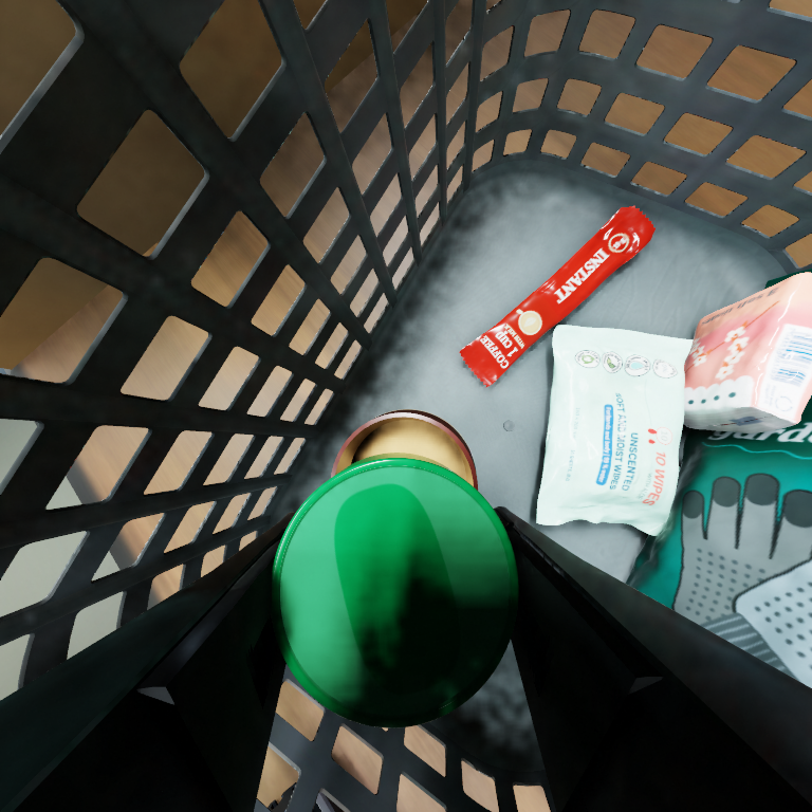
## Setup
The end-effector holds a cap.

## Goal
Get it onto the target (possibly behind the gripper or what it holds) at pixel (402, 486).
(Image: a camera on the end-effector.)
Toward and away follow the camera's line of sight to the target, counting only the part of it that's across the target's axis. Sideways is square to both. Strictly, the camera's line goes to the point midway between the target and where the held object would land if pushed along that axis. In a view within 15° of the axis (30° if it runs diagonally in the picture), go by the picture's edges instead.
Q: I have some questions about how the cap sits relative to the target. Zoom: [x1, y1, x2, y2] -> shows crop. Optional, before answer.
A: [170, 340, 600, 770]
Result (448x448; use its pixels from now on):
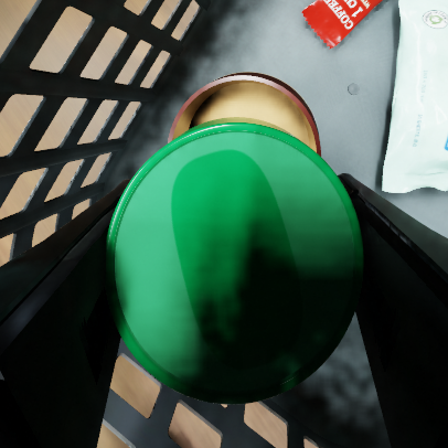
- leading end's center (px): [236, 220]
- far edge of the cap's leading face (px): [198, 327]
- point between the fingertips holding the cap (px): [236, 192]
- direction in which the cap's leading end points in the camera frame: [-0.03, 0.13, 0.99]
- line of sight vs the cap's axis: 22°
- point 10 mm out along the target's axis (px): [238, 158]
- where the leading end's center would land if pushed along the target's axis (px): [240, 206]
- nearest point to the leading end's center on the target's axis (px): [238, 159]
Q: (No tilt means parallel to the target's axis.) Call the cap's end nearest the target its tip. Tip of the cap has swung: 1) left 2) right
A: 1
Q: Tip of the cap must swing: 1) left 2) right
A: 2
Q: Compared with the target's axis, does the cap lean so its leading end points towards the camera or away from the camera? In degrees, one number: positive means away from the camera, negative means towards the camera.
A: 3
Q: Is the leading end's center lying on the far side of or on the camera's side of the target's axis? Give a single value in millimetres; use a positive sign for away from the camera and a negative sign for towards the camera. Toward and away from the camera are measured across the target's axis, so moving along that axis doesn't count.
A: 18.4
